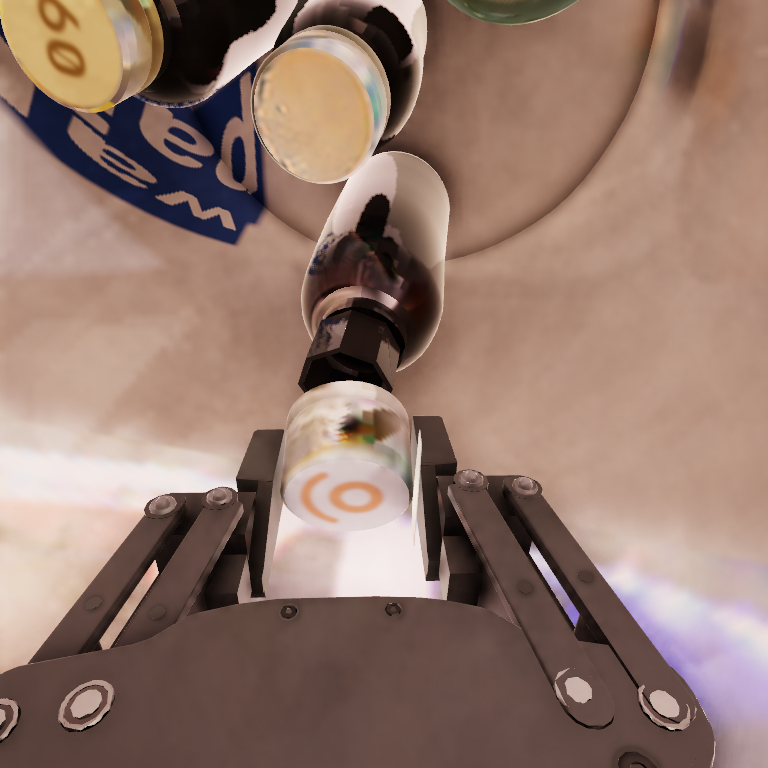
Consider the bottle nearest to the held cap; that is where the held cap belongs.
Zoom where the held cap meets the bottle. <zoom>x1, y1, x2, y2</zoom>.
<zoom>230, 280, 470, 520</zoom>
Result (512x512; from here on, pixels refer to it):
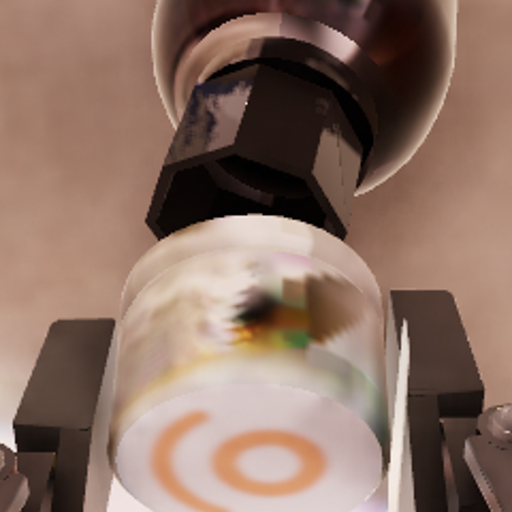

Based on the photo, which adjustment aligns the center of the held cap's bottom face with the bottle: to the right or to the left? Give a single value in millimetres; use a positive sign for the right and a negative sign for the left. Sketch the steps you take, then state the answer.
Leading end at (253, 313), bottle at (244, 226)
Gap along the axis ≈ 14.7 mm
Pushed straight on, it lands at (275, 230)
Its miss has a component of 31.1 px to the right
Scale that way ≈ 7.83 px/mm
Offset = 31.1 / 7.83 = 4.0 mm
Final answer: -4.0

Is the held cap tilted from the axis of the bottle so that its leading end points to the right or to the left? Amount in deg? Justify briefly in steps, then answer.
Leading end at (253, 313)
20 mm back along its center line: (250, 456)
If it were straight, that would be at (217, 452)
The difference has a component of 32.6 px to the right
At about 9.55 px/mm, that's 32.6 / 9.55 = 3.4 mm
Its rear end leans asin(3.4 / 20) = 10° that way, so its leading end points to the left
Final answer: 10° left

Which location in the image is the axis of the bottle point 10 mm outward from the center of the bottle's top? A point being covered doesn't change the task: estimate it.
(228, 281)

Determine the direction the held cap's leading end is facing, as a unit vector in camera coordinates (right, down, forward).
[-0.03, -0.69, 0.73]

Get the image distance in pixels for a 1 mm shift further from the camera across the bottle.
5.6
